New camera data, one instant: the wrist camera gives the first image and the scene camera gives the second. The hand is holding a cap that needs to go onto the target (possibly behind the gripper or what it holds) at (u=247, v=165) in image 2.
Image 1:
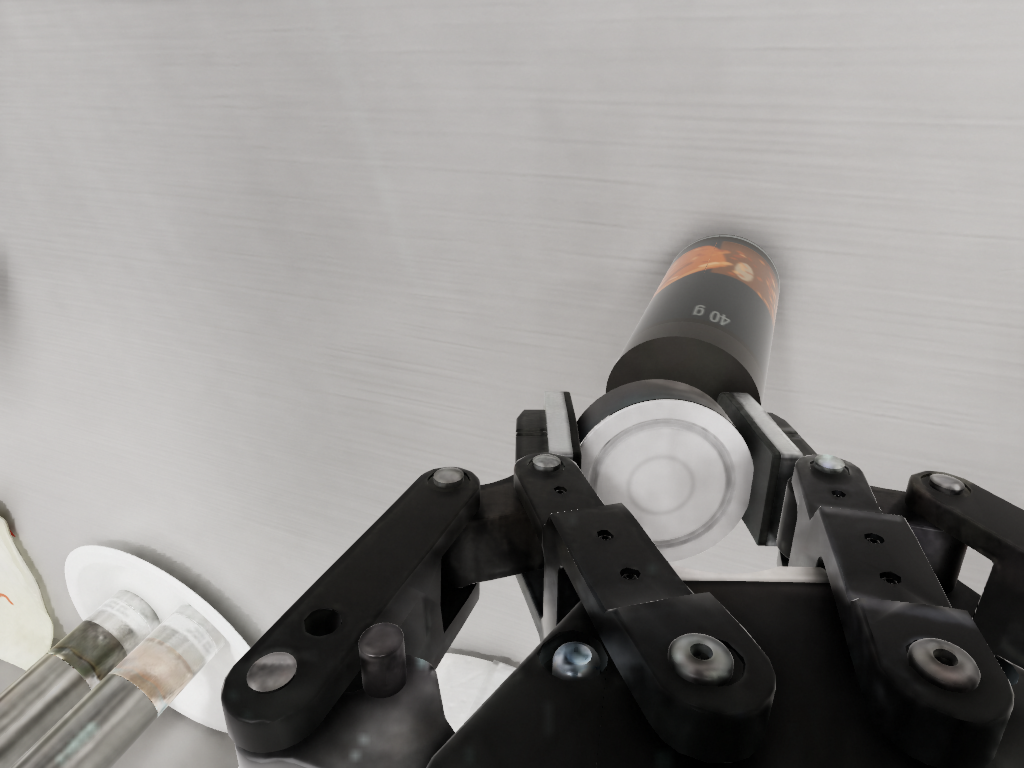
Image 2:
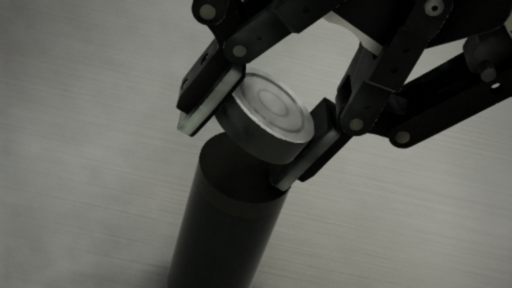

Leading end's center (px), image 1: (650, 459)
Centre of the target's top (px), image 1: (679, 405)
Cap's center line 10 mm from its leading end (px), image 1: (658, 479)
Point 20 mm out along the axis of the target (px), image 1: (665, 448)
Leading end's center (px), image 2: (254, 125)
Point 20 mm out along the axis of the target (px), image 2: (258, 132)
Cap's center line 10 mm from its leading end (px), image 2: (269, 107)
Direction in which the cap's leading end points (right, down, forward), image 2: [-0.57, 0.67, 0.47]
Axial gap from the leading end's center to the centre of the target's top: 24.1 mm
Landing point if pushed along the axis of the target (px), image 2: (240, 165)
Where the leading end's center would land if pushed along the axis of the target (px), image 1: (669, 407)
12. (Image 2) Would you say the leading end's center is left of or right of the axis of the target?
Left
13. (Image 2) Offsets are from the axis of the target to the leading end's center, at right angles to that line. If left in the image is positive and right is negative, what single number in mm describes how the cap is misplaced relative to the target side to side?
+2.4 mm
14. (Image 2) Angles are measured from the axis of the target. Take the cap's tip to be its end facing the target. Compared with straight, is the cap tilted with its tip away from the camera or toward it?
It's tilted with its tip toward the camera.
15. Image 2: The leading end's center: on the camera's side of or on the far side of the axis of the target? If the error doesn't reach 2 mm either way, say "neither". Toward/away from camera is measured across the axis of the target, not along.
neither
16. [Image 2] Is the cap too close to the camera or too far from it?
Too close
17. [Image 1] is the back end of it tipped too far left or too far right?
right
